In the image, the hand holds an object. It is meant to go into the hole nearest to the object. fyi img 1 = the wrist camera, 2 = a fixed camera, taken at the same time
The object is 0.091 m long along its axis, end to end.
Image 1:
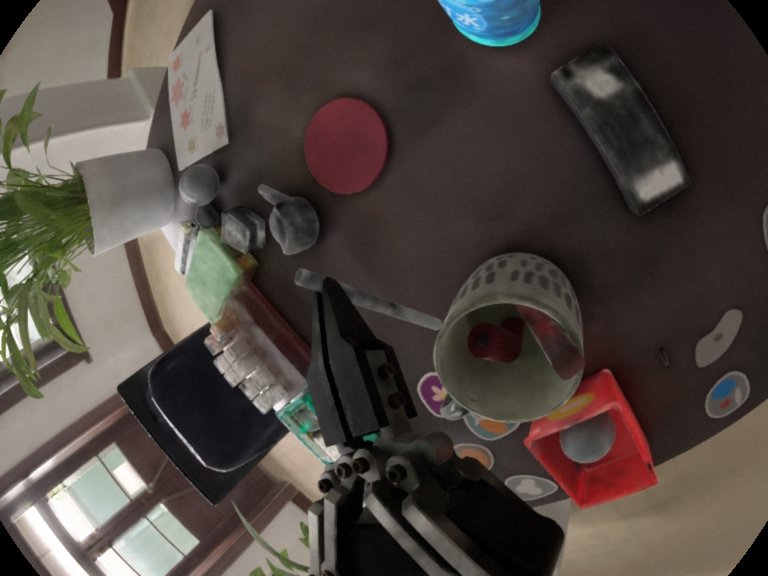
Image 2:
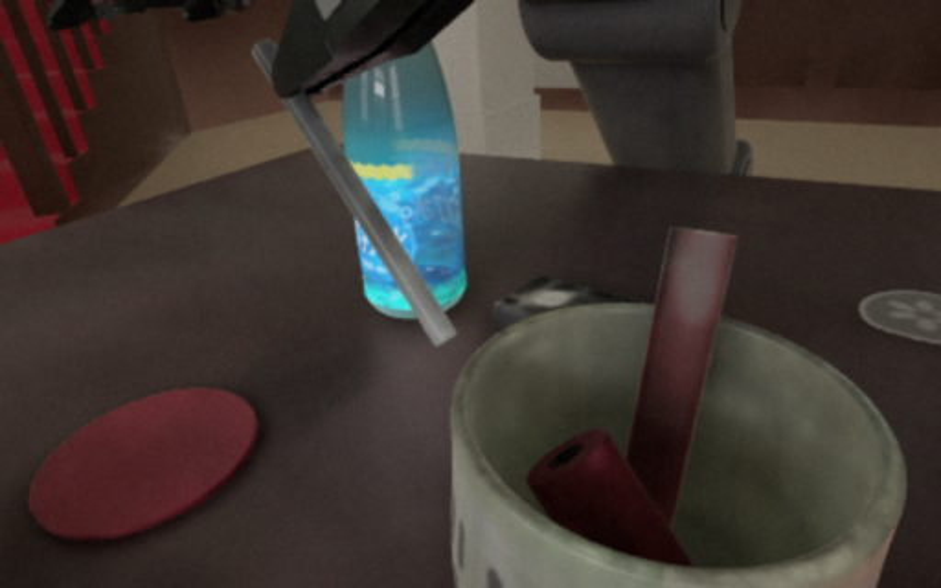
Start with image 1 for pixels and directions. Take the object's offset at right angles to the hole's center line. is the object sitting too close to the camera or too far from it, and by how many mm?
too far from the camera, 9.6 mm

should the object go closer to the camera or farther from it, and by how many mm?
closer to the camera, 9.6 mm

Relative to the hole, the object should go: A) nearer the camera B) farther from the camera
A
